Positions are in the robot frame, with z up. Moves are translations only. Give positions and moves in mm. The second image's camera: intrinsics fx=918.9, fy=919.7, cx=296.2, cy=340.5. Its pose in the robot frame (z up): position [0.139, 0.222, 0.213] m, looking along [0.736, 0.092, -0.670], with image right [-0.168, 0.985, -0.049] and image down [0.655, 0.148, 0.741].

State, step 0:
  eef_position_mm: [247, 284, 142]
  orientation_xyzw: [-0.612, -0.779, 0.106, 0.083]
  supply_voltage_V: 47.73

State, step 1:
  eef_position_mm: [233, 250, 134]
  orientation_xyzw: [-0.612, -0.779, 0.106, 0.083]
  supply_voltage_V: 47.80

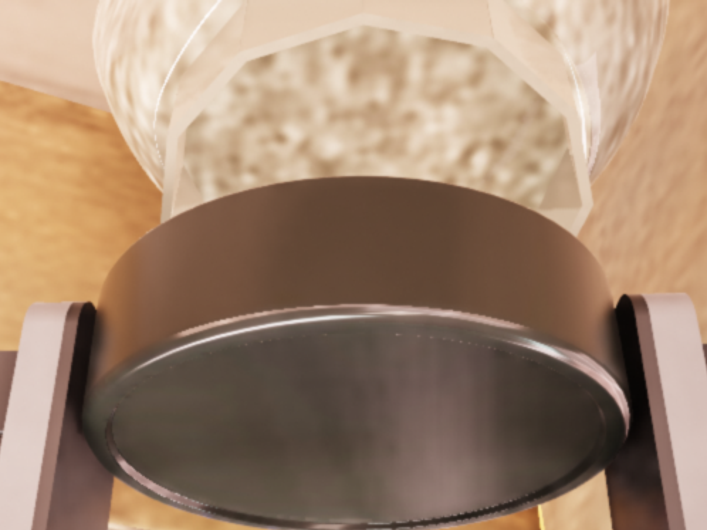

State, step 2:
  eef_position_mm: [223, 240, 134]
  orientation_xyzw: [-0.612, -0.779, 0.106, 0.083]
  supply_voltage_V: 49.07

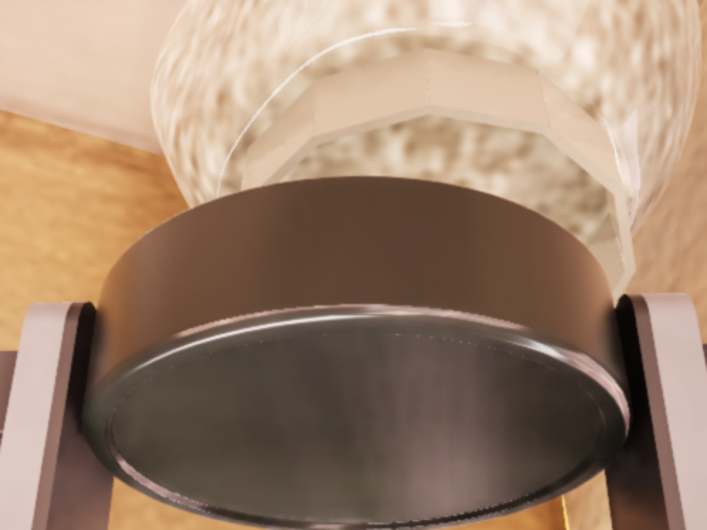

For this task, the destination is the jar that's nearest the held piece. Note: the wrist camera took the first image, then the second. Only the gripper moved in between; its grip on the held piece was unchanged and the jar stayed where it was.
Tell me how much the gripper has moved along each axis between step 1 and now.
[-10, -10, 0]
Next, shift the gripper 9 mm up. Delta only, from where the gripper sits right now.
[0, 0, 9]
